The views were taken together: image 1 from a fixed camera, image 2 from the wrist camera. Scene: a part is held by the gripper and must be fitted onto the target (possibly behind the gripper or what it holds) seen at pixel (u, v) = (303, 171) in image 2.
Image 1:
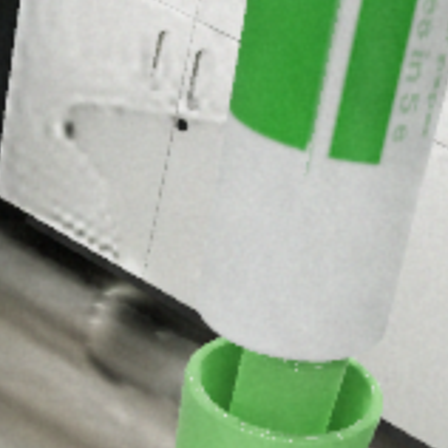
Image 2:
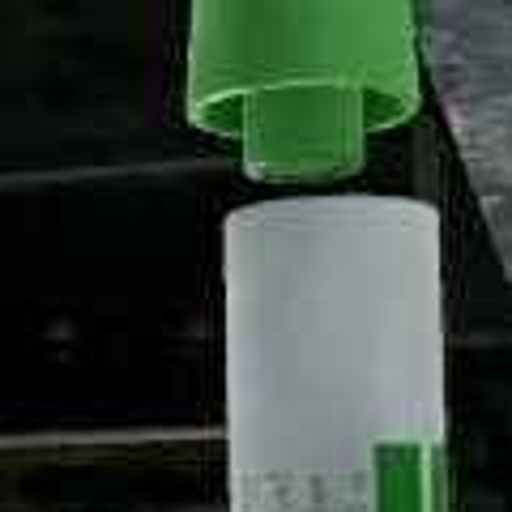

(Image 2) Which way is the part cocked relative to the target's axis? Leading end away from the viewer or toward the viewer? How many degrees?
4° toward
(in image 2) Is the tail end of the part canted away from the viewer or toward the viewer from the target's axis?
Away
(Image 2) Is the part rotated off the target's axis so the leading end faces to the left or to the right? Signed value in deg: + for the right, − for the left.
0
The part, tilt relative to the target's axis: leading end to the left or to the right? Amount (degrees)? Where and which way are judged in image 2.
0°
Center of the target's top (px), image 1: x=300, y=341
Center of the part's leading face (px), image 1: x=293, y=317
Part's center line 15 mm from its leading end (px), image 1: x=324, y=169
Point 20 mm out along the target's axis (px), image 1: x=352, y=153
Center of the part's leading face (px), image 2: x=330, y=210
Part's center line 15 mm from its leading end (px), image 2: x=335, y=397
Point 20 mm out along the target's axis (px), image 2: x=309, y=418
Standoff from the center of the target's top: 3.3 mm
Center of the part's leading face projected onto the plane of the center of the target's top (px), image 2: x=329, y=170
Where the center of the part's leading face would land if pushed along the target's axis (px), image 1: x=284, y=347
